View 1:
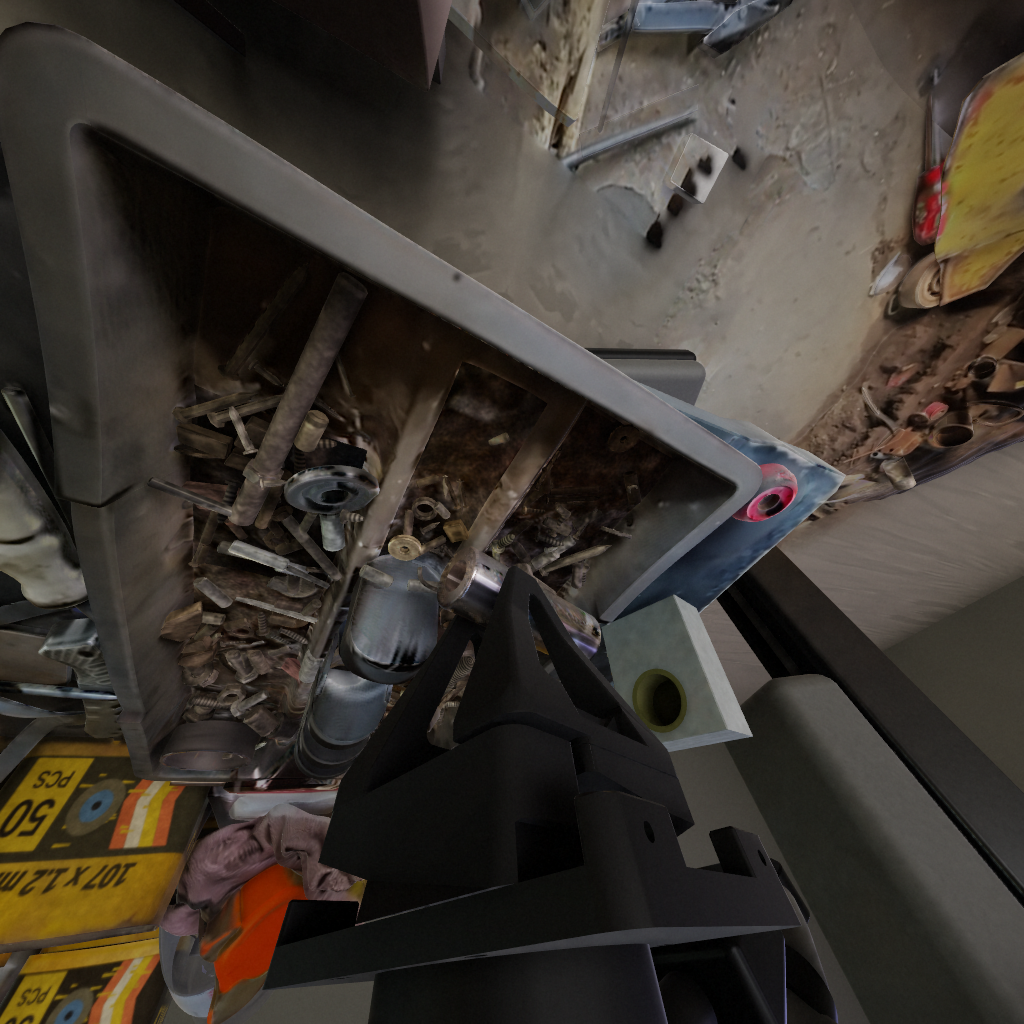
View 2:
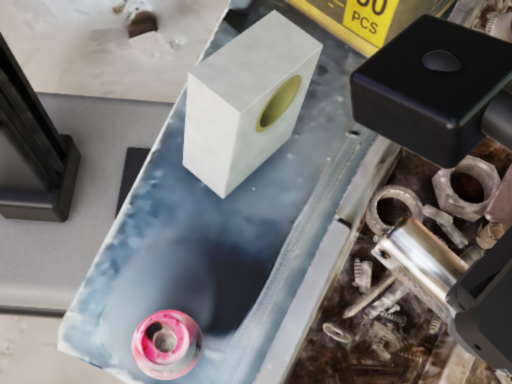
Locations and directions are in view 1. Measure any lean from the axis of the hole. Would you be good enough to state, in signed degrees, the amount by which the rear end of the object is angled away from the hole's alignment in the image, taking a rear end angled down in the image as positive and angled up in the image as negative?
-3°
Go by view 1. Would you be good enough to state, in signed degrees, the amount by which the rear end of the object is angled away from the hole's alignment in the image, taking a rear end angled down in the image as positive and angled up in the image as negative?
-3°
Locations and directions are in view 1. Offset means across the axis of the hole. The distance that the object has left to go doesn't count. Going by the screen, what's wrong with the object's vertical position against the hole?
It's high
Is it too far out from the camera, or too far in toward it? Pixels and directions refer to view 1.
Too far in toward the camera, 1.9 mm.
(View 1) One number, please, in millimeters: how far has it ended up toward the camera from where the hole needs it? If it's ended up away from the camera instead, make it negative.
+1.9 mm
